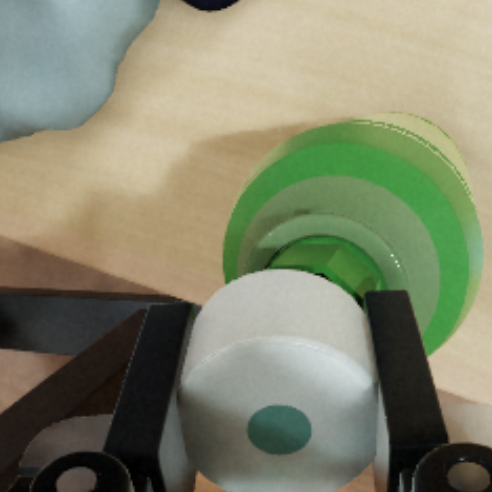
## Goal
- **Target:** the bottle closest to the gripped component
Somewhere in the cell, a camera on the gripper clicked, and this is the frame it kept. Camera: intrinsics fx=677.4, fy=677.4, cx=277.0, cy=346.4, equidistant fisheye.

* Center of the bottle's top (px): (302,331)
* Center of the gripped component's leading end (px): (282,349)
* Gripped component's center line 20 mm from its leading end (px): (279,427)
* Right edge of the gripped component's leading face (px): (373,346)
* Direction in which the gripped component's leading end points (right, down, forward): [0.02, -0.54, 0.84]
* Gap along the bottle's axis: 5.0 mm
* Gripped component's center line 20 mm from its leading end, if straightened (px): (247,401)
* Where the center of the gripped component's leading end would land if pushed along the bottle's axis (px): (289,338)
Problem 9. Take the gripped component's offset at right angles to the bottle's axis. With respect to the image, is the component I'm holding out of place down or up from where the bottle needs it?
down
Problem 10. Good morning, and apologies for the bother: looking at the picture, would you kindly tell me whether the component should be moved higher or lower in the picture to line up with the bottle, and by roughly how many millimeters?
Higher, by 1.5 mm
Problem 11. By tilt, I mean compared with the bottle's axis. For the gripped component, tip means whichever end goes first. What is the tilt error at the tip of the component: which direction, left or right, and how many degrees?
Left, 13°
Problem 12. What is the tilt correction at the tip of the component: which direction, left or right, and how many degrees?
Right, 13°
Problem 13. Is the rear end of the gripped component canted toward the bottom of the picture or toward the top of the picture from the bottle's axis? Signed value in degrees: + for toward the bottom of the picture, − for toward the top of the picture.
11
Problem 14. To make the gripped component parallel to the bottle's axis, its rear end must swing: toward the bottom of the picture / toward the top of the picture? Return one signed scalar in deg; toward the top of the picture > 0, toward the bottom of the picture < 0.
11
